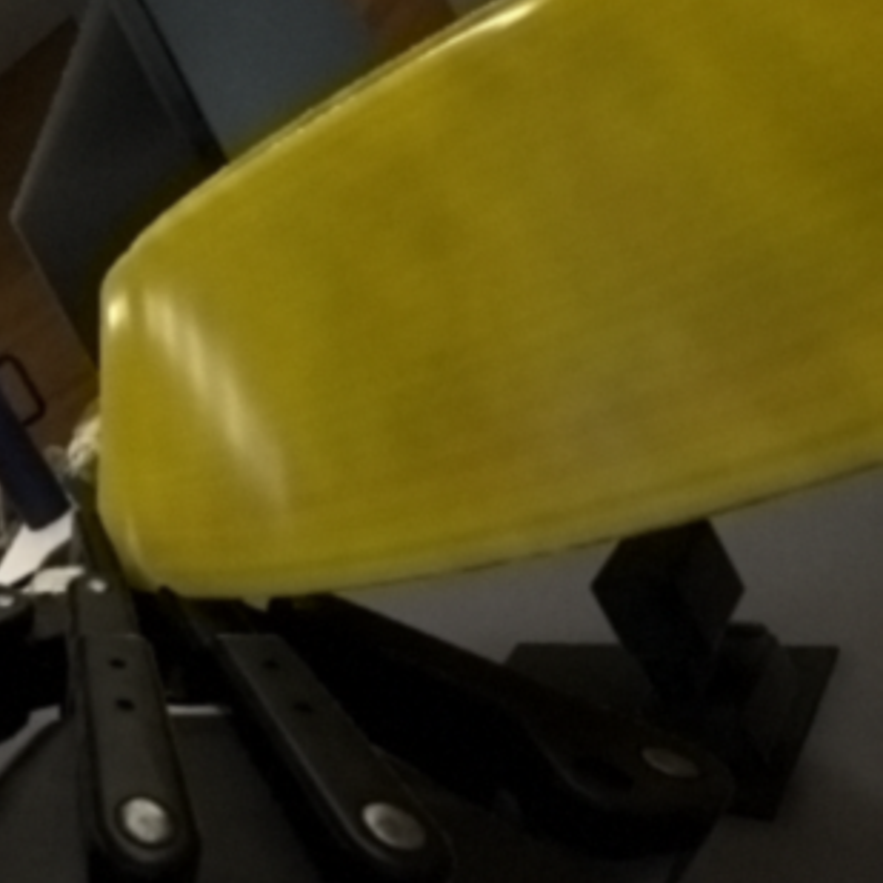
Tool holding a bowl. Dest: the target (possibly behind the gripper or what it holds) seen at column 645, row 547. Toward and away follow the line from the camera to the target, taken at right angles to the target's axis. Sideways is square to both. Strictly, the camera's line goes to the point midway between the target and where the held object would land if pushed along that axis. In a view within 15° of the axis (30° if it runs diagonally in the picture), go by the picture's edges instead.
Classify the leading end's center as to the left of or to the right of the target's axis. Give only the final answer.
Left

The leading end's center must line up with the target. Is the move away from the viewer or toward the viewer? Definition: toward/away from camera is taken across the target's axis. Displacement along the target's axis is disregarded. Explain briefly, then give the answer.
Leading end at (461, 409), target at (645, 547)
Gap along the axis ≈ 54.7 mm
Pushed straight on, it lands at (573, 607)
Its miss has a component of 41.1 px toward the viewer
Scale that way ≈ 2.23 px/mm
Offset = 41.1 / 2.23 = 18.4 mm
Answer: Away

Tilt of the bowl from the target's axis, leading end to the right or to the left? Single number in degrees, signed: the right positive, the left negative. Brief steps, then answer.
Leading end at (461, 409)
50 mm back along its center line: (383, 198)
If it were straight, that would be at (353, 215)
The difference has a component of 33.9 px to the right
At about 5.75 px/mm, that's 33.9 / 5.75 = 5.9 mm
Its upper end leans asin(5.9 / 50) = 7° that way, so its leading end points to the left
Answer: -7

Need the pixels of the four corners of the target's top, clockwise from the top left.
(627, 520), (706, 510), (666, 579), (585, 584)

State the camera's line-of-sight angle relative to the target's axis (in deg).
62

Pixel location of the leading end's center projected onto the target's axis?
(539, 352)
